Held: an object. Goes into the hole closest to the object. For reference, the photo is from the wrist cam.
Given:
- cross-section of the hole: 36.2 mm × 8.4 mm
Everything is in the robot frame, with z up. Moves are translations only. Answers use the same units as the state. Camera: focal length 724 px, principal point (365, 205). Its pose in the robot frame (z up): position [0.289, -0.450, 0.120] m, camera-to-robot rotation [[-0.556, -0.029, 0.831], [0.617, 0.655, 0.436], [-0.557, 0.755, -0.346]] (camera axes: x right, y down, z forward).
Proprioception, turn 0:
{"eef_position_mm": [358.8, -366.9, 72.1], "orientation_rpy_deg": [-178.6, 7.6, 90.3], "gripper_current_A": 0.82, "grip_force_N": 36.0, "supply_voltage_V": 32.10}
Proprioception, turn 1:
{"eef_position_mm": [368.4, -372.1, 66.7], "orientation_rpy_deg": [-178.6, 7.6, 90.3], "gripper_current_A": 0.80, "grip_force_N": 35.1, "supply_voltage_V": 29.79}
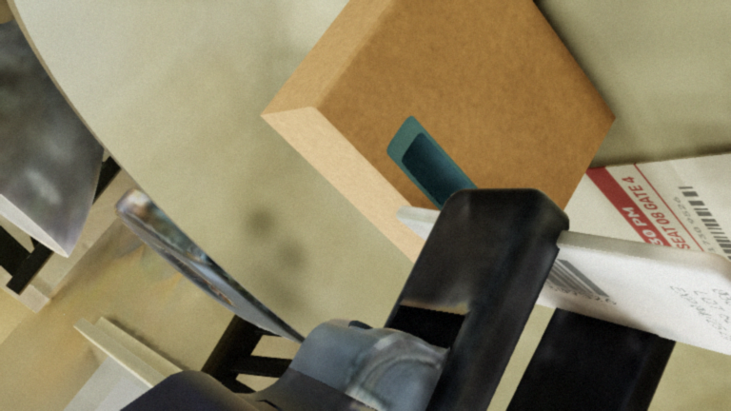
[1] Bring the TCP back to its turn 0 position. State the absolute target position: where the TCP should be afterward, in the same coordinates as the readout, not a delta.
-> [358.8, -366.9, 72.1]
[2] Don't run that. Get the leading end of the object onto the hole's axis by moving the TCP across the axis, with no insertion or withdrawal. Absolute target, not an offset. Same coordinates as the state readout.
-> [368.4, -371.4, 53.5]
